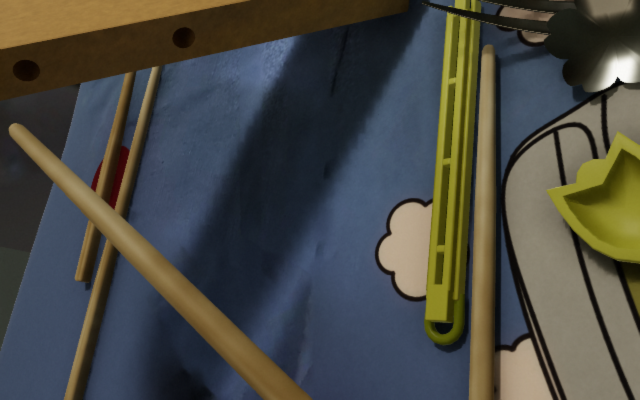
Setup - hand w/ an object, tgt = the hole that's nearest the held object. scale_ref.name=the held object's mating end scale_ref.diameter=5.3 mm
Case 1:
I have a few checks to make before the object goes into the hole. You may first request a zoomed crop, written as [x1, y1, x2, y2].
[0, 30, 180, 210]
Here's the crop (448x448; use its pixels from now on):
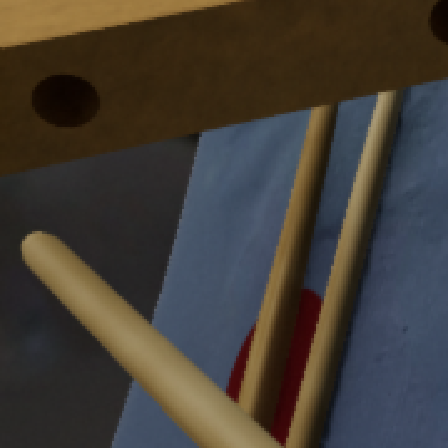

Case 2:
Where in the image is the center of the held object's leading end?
(35, 244)

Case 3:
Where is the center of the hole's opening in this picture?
(66, 101)

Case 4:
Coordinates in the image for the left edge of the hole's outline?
(31, 102)

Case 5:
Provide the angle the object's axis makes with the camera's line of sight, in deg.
42.8

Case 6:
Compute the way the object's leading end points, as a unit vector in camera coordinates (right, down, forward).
[-0.73, -0.57, 0.38]

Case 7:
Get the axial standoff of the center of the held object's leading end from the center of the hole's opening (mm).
30.8

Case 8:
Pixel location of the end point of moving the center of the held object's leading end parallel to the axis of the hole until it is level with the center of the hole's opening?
(16, 84)

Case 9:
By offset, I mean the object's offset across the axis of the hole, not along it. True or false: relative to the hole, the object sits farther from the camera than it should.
False

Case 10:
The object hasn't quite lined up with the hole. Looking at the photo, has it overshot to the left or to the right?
It has overshot to the left.

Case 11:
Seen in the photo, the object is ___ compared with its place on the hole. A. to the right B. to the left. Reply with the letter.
B

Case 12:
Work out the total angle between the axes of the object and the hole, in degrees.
24.4
